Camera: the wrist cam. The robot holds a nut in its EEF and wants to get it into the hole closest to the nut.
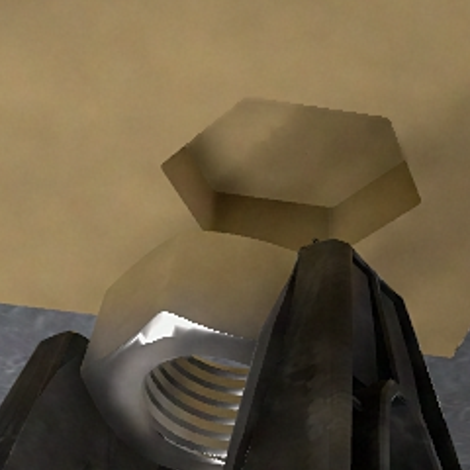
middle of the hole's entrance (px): [292, 184]
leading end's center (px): [235, 314]
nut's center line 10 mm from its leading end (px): [218, 390]
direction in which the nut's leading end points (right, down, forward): [0.15, -0.75, 0.64]
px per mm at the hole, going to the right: 8.8
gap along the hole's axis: 20 mm
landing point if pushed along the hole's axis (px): [244, 164]
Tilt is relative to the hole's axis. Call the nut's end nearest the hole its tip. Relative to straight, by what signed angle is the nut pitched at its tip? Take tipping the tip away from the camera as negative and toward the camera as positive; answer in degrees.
-10°
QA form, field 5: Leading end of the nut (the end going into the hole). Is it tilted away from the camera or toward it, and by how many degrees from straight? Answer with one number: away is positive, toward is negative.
10°
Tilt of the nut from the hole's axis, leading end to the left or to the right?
right
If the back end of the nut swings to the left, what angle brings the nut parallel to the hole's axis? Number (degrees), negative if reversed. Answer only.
-7
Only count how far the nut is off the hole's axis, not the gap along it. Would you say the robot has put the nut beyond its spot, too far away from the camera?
No
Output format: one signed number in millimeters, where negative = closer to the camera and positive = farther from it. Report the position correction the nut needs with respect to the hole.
3
